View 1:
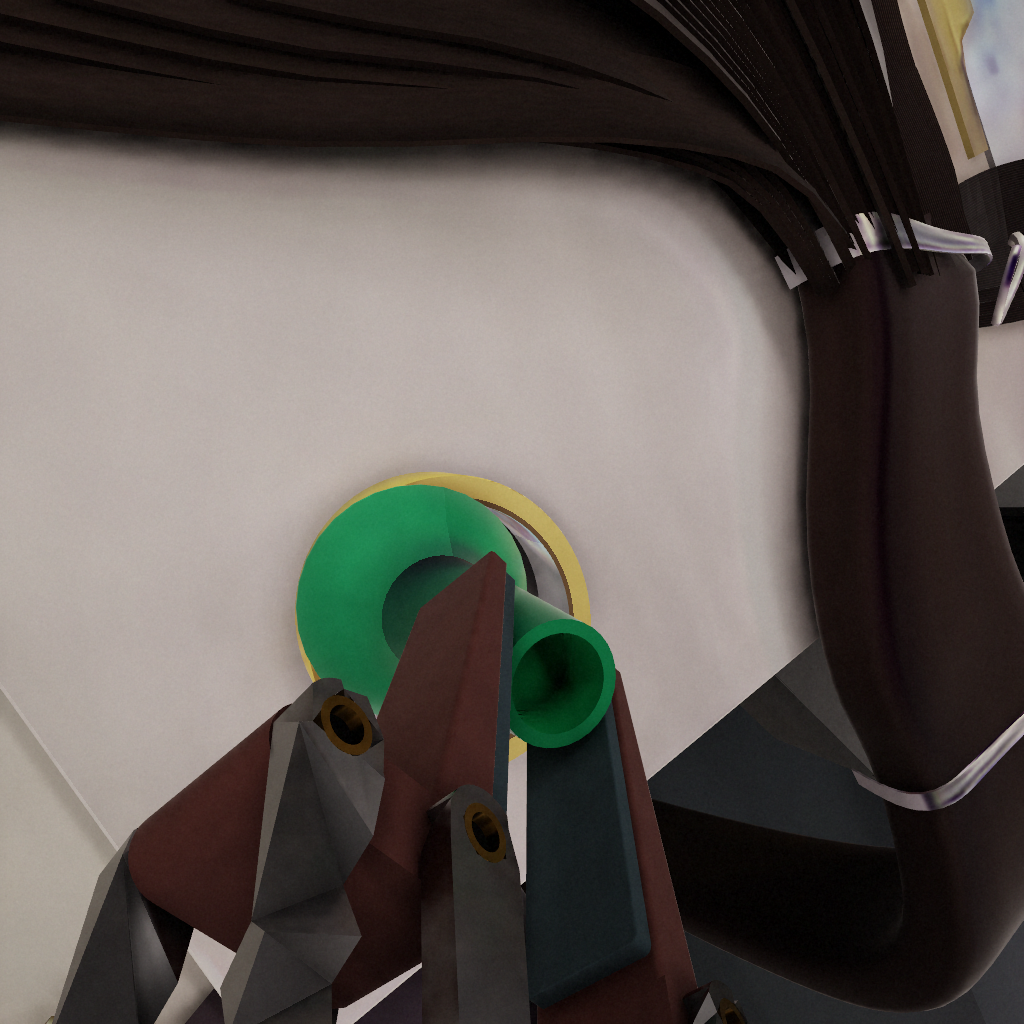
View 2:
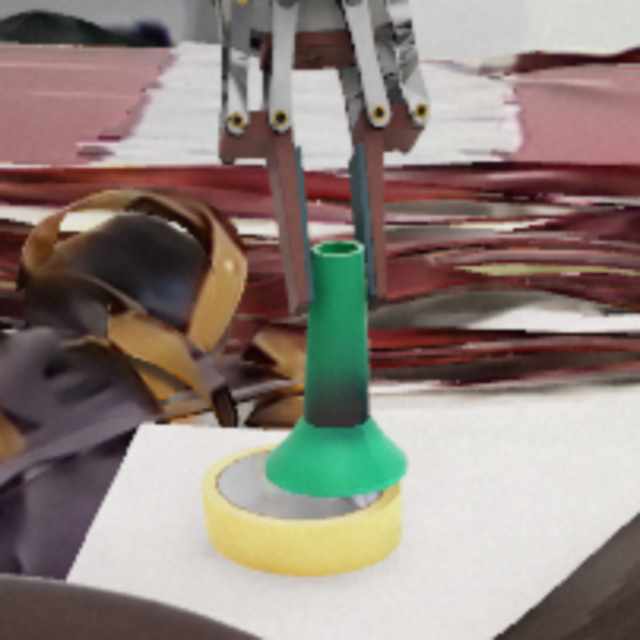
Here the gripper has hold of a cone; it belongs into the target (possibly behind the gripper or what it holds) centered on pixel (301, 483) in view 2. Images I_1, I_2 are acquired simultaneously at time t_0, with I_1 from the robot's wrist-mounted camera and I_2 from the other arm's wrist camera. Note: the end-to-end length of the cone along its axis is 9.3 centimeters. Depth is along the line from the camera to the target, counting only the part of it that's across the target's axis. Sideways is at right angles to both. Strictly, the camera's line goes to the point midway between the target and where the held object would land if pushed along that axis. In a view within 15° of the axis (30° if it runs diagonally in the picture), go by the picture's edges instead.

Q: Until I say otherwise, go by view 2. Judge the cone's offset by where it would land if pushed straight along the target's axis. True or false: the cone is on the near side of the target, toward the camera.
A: False

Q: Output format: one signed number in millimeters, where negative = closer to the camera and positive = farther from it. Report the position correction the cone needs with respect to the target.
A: -7.7

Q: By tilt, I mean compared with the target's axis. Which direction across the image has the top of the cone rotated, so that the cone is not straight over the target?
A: Left

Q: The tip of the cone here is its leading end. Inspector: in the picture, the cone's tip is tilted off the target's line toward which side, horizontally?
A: Right

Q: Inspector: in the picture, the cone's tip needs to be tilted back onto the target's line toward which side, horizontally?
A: Left

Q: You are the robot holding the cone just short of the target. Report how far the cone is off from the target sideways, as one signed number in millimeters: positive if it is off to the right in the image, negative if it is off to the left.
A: +16.6 mm

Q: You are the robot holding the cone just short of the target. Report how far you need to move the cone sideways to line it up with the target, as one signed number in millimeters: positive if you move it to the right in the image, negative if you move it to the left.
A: -16.6 mm

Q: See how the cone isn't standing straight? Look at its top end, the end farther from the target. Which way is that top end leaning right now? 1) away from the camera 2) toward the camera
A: 1

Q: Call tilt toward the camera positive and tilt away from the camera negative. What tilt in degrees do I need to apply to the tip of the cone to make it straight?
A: -2°

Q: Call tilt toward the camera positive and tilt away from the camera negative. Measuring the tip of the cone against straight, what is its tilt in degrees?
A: +2°
